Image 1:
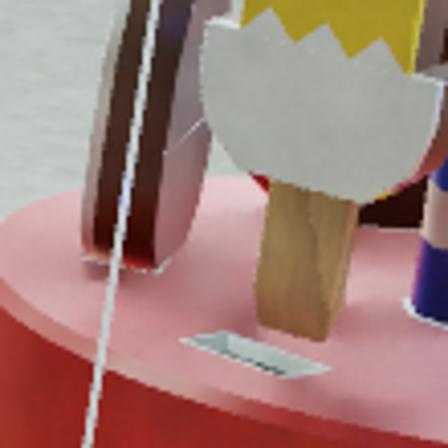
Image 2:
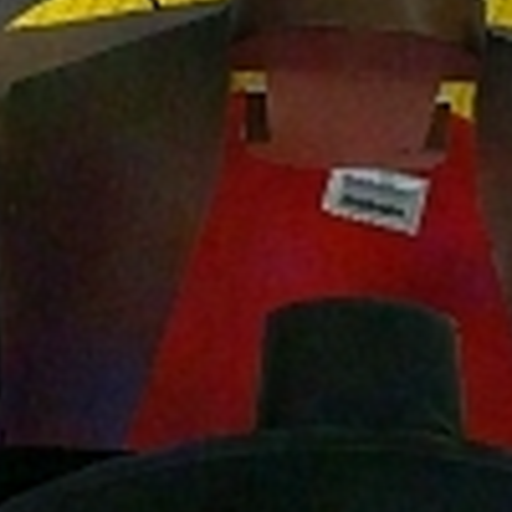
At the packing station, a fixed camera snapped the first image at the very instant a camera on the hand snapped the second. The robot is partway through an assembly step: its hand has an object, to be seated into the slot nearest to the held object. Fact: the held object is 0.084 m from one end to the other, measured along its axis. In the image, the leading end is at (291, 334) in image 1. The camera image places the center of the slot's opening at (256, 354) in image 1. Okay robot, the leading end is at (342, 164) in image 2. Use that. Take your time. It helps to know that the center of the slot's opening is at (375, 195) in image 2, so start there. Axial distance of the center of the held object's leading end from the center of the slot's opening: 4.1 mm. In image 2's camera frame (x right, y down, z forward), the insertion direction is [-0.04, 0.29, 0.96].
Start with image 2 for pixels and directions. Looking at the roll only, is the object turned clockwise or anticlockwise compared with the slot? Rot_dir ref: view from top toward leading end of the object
anticlockwise
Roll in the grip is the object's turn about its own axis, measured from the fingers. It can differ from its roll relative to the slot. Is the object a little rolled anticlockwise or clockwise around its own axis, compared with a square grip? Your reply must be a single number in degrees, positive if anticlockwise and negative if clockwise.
0
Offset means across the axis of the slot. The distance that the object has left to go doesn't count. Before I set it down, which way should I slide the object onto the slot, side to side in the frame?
Right
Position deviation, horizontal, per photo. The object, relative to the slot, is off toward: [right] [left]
Left
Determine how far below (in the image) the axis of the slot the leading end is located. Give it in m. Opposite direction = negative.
-0.004
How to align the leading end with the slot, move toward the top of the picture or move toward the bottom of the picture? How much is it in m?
0.004 m down
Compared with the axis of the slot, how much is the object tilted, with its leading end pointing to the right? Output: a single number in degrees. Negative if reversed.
1
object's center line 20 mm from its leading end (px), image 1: (323, 142)
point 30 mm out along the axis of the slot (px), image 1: (301, 68)
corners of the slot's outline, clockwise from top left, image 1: (192, 341), (228, 335), (319, 367), (283, 374)
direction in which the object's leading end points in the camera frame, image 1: [-0.15, 0.96, 0.23]
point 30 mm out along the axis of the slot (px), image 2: (387, 154)
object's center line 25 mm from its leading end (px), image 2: (346, 125)
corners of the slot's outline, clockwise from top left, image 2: (341, 165), (419, 186), (410, 225), (330, 204)
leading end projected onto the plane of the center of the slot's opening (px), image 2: (341, 169)
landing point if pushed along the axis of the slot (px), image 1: (285, 373)
